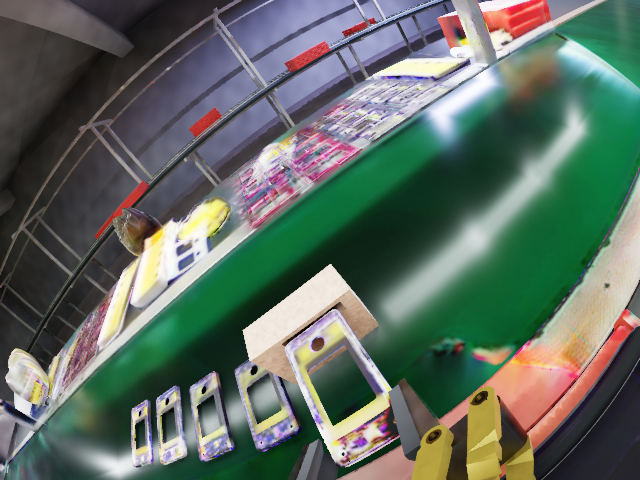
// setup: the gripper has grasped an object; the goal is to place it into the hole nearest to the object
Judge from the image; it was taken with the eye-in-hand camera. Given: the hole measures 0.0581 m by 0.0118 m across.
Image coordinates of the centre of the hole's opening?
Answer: x=313, y=326

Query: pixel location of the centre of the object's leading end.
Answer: x=310, y=328

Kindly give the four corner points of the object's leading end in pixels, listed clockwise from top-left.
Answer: x=284, y=345, x=333, y=307, x=338, y=311, x=289, y=348

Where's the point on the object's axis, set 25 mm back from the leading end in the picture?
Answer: x=323, y=353

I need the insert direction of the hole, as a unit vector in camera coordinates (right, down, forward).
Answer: [-0.35, -0.46, 0.81]

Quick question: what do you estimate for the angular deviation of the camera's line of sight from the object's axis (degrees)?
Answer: 51.8

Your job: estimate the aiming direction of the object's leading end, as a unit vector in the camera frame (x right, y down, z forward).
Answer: [-0.37, -0.48, 0.80]

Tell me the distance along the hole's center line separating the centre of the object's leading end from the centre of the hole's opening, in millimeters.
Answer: 2.9

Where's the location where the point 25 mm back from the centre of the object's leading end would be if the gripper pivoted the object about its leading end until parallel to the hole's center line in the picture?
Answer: x=322, y=352

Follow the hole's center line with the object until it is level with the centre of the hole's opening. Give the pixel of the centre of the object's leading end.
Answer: x=309, y=326

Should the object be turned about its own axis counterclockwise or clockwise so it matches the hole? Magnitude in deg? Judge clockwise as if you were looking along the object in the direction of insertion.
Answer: 1.7° clockwise

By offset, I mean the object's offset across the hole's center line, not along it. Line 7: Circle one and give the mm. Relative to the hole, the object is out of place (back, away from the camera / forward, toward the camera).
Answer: Forward, toward the camera, 2.8 mm

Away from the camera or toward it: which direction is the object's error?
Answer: Toward the camera.

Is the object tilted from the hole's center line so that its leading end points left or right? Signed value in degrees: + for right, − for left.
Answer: -0.9

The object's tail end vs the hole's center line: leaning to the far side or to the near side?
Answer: Far side

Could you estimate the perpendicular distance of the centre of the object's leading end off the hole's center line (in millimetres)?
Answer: 4.0

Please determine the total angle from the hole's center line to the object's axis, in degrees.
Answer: 1.8
